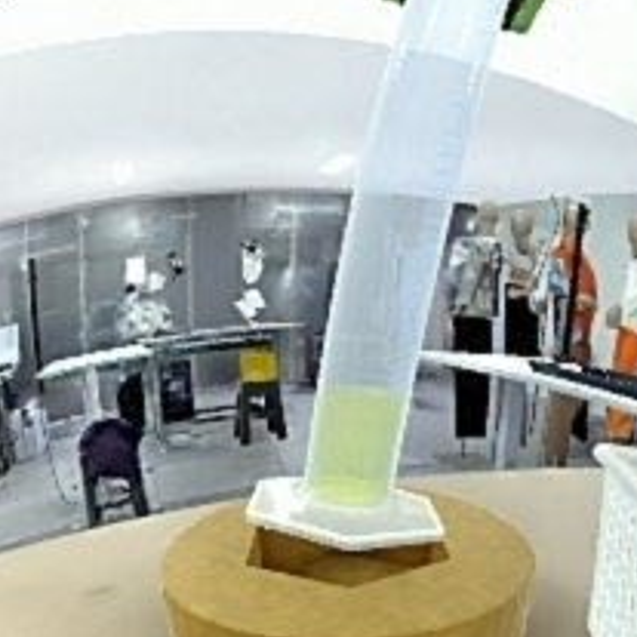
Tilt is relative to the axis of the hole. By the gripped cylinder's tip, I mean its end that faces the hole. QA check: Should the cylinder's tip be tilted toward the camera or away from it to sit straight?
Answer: The tip should be tilted 2° away from the camera.
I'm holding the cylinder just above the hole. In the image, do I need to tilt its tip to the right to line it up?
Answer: Yes
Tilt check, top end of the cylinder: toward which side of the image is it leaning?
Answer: Right
